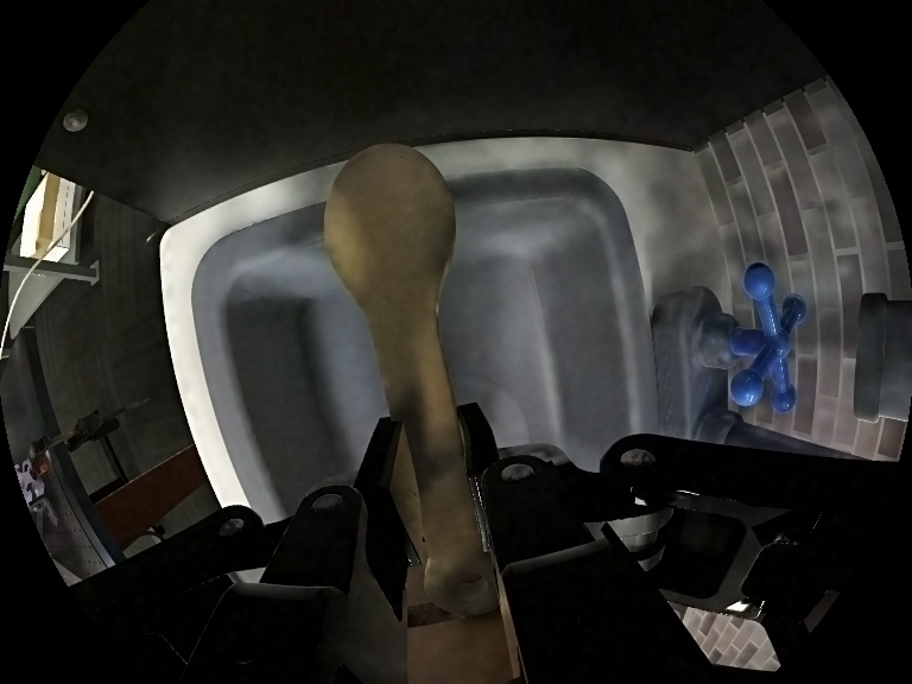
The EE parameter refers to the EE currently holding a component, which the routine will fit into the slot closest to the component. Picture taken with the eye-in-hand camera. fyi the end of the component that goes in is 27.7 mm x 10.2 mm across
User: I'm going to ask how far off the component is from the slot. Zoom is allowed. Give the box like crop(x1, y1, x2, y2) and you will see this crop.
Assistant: crop(280, 334, 630, 684)
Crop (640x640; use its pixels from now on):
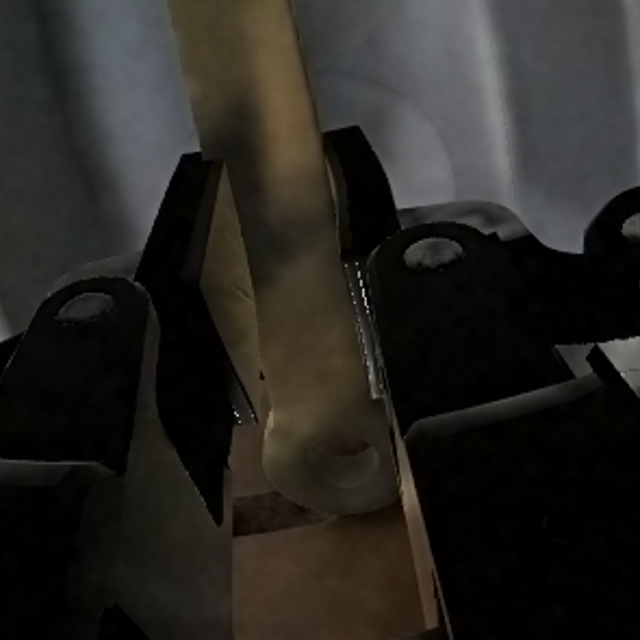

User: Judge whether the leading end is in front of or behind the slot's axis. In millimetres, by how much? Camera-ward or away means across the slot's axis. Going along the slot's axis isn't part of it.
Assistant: 5.6 mm in front

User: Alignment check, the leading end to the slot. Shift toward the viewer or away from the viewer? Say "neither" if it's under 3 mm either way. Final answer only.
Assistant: away

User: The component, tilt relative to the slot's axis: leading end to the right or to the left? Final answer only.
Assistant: left

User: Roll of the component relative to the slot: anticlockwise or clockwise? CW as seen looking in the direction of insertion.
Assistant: clockwise

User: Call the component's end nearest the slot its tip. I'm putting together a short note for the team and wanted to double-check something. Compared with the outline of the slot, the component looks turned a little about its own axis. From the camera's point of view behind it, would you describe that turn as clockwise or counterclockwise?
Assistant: Clockwise

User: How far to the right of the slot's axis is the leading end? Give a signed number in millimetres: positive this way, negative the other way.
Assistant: 14.2

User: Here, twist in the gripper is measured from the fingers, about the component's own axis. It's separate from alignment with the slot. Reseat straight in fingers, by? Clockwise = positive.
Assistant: -4.5°

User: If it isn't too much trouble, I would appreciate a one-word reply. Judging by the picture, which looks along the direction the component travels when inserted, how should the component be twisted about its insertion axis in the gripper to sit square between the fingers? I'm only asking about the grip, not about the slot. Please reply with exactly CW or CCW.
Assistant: CCW

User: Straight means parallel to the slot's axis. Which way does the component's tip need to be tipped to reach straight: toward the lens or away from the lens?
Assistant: Away from the lens, by 7.9°.

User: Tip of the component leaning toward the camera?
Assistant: Yes
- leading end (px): (359, 498)
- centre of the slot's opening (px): (283, 509)
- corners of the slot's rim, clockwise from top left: (213, 500), (350, 475), (359, 514), (212, 539)
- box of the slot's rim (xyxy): [212, 475, 359, 539]
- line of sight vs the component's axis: 46.3°
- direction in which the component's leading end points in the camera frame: [0.21, 0.98, -0.07]
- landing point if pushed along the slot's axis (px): (361, 504)
